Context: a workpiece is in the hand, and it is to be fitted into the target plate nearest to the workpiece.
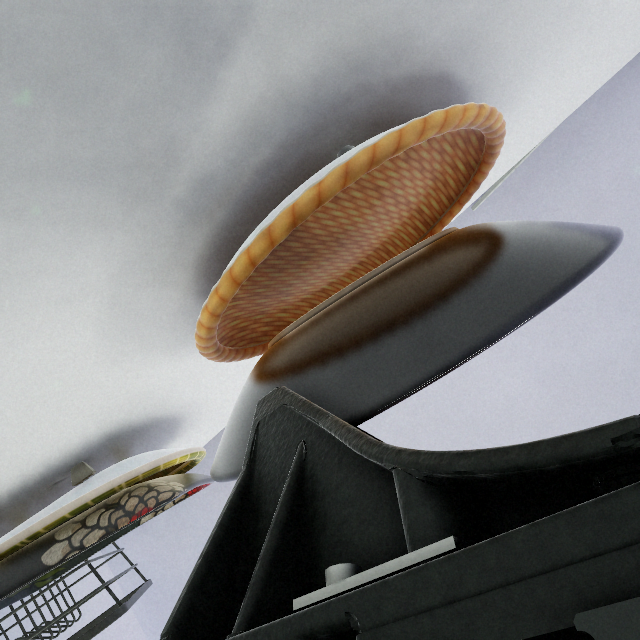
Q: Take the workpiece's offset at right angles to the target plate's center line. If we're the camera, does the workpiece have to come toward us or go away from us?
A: away from us
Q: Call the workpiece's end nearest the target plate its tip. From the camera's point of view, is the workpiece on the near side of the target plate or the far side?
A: The near side.
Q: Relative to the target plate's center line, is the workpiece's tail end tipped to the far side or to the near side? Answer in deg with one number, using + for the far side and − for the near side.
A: 8
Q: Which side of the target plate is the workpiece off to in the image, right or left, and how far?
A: Left, 7.2 mm
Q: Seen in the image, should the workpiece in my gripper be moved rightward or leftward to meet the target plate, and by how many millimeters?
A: Rightward, 7.2 mm
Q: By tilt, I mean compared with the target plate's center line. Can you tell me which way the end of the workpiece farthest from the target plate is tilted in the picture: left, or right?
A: Left
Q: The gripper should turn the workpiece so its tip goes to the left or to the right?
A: So the tip goes to the left.
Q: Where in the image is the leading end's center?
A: (359, 288)
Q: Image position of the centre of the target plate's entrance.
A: (357, 261)
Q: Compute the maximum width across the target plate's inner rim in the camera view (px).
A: 345
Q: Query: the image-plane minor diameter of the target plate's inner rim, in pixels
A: 95
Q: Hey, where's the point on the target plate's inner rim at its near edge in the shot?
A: (321, 207)
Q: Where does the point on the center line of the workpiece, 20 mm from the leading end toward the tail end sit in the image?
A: (381, 323)
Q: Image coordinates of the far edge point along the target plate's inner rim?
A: (375, 287)
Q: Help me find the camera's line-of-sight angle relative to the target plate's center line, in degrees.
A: 75
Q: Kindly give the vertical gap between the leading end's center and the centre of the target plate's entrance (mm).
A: 13.9
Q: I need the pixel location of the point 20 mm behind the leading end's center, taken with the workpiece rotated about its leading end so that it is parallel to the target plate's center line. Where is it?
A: (384, 320)
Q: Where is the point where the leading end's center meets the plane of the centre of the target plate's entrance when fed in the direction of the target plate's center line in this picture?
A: (342, 265)
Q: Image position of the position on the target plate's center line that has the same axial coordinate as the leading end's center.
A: (373, 282)
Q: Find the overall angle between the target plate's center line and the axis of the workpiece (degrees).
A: 10
